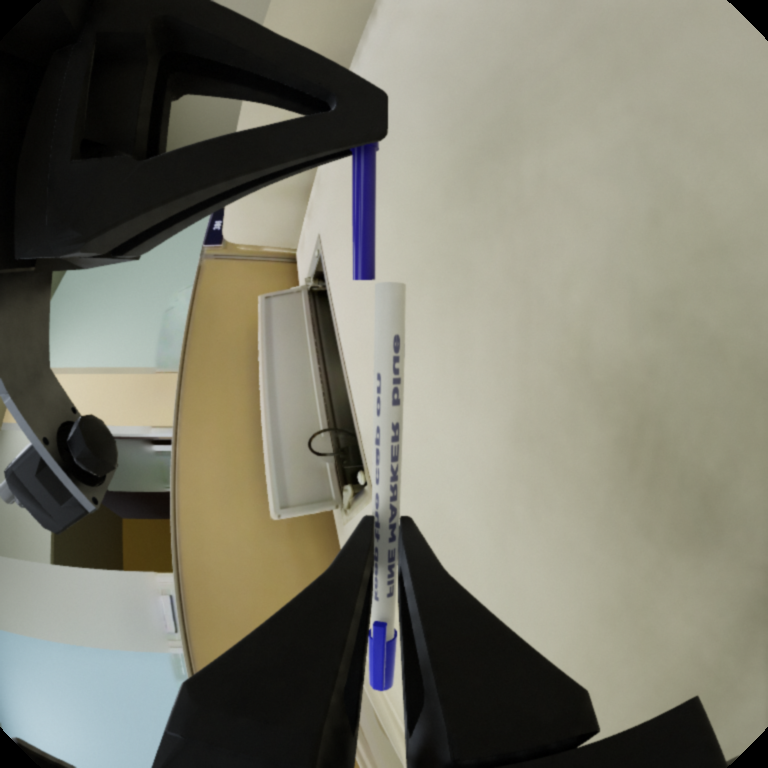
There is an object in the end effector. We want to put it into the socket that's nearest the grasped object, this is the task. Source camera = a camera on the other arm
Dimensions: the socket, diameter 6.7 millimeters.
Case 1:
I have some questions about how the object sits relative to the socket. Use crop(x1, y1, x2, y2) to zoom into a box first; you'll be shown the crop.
crop(300, 160, 440, 300)
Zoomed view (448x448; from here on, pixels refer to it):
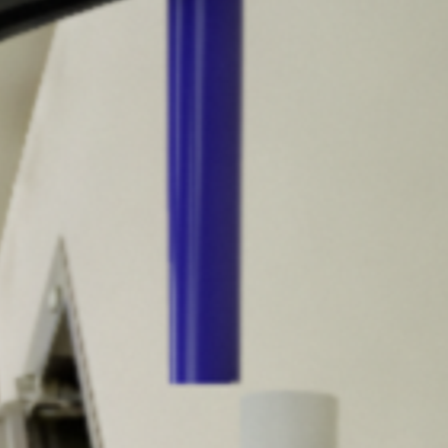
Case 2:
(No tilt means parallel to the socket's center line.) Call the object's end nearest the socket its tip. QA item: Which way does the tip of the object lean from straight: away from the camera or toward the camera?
The tip leans 11° away from the camera.
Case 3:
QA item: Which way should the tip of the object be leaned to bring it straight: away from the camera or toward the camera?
The tip should be leaned 11° toward the camera.
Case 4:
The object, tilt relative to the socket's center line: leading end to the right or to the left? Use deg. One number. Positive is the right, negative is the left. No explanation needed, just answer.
1
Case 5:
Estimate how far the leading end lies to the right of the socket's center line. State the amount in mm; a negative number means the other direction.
-7.0
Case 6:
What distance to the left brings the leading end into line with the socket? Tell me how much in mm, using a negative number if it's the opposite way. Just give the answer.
-7.0
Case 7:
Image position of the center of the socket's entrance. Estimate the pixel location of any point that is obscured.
(289, 398)
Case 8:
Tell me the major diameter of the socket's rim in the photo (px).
82 px
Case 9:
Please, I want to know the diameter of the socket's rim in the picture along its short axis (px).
13 px
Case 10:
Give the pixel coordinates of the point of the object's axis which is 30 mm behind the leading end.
(205, 35)
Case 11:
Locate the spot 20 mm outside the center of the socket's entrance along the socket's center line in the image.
(293, 173)
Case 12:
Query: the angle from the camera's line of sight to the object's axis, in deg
88 degrees
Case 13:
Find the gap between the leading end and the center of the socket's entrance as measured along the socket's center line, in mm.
1.2 mm
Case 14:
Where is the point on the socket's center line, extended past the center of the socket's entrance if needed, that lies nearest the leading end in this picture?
(290, 384)
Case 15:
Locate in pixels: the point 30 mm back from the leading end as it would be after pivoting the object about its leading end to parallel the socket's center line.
(215, 58)
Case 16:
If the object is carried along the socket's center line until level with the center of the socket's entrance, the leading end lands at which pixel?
(205, 397)
